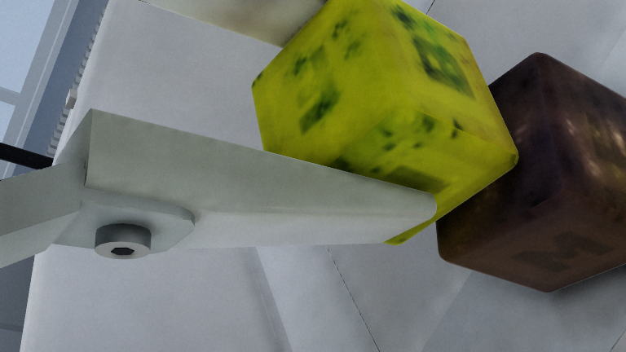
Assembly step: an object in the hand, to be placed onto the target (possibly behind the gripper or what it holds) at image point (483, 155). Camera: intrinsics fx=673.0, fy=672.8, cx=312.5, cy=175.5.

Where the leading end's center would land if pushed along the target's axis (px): x=449, y=150
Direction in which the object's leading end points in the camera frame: [0.75, 0.24, 0.61]
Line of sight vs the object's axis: 44°
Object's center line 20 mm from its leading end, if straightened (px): x=362, y=114
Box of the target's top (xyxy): [423, 46, 565, 259]
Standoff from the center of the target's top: 0.47 cm

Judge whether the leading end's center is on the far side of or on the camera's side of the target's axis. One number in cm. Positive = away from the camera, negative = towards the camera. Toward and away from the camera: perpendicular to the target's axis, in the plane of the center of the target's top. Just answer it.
1.19

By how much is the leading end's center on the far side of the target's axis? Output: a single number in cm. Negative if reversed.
1.19
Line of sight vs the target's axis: 50°

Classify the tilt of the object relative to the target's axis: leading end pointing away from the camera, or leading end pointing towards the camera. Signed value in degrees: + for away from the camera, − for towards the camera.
11

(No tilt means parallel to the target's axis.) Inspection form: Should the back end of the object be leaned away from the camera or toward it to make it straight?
The back end should be leaned 11° away from the camera.

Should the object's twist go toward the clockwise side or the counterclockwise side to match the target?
clockwise

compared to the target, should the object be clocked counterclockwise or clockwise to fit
clockwise

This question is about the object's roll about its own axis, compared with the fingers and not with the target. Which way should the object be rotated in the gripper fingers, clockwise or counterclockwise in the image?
Clockwise

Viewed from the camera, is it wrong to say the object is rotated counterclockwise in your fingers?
No
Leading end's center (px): x=433, y=143
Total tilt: 11°
